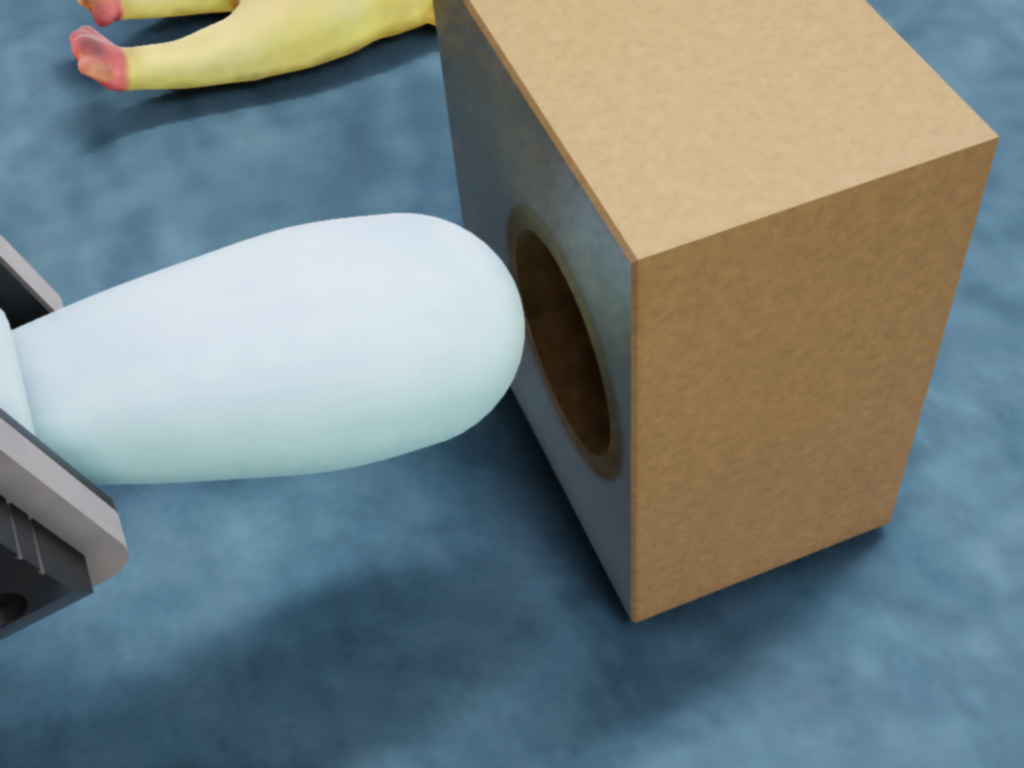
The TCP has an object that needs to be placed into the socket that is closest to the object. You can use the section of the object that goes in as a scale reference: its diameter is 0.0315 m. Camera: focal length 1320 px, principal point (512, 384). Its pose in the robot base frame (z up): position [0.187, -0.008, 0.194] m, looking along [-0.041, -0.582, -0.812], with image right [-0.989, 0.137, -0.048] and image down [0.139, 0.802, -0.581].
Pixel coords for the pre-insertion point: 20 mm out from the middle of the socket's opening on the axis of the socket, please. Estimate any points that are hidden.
(429, 389)

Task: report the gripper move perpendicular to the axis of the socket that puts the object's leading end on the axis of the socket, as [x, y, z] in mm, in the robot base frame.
[0.1, -0.3, -11.8]

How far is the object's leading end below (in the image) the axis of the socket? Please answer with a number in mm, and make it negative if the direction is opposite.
-6.8

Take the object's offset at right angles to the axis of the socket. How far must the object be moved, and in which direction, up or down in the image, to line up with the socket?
6.8 mm down

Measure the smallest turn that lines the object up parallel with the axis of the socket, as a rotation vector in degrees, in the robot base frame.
[-3, 11, -1]

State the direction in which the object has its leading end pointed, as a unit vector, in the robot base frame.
[-0.95, -0.25, -0.20]

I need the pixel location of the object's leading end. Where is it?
(514, 308)

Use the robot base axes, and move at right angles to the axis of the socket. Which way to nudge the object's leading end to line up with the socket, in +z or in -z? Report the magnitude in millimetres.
-z, 11.8 mm

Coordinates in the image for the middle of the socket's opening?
(560, 343)

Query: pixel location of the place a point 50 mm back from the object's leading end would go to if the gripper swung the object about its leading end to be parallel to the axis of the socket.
(151, 432)

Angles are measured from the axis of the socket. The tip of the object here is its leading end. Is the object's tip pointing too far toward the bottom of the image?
Yes

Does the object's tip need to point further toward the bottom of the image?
No

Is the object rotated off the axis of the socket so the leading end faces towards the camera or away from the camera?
away

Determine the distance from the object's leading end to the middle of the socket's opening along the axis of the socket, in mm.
6.7 mm

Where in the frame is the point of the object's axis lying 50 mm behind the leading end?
(137, 386)

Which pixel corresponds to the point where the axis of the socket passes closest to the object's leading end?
(517, 359)

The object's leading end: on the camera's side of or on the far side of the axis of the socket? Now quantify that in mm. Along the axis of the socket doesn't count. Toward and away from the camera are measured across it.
camera's side, 9.7 mm

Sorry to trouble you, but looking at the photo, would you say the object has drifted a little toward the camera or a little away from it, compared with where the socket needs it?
toward
